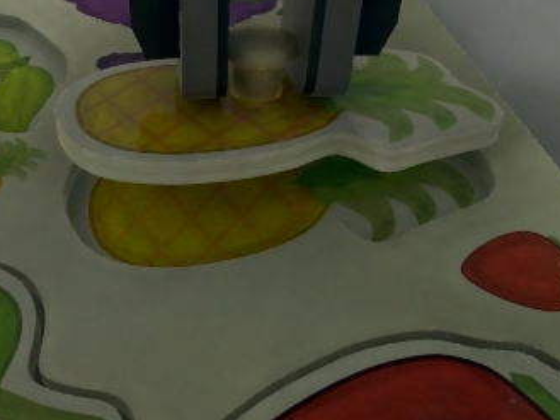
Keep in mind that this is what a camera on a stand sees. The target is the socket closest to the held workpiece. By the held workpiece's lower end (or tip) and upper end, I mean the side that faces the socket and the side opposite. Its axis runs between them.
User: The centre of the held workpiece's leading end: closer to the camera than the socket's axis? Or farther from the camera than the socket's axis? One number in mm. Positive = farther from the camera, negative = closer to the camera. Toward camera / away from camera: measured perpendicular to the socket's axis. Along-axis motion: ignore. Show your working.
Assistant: Lower end at (272,119), socket at (270,166)
Gap along the axis ≈ 9.7 mm
Pushed straight in, it lands at (270,165)
Its miss has a component of 0.7 px farther from the camera
Scale that way ≈ 3.93 px/mm
Offset = 0.7 / 3.93 = 0.2 mm
=> 0.2
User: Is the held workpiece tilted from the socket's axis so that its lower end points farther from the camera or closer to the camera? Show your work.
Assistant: Lower end at (272,119)
10 mm back along its center line: (276,60)
If it were straight, that would be at (274,66)
The difference has a component of 7.6 px farther from the camera
At about 3.75 px/mm, that's 7.6 / 3.75 = 2.0 mm
Its upper end leans asin(2.0 / 10) = 12° that way, so its lower end points closer to the camera
=> Closer
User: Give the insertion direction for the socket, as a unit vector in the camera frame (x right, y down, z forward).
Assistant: [0.04, 0.70, 0.71]
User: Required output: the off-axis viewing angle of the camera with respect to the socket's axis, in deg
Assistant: 49
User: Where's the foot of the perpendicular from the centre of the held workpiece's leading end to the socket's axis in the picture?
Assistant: (272,120)
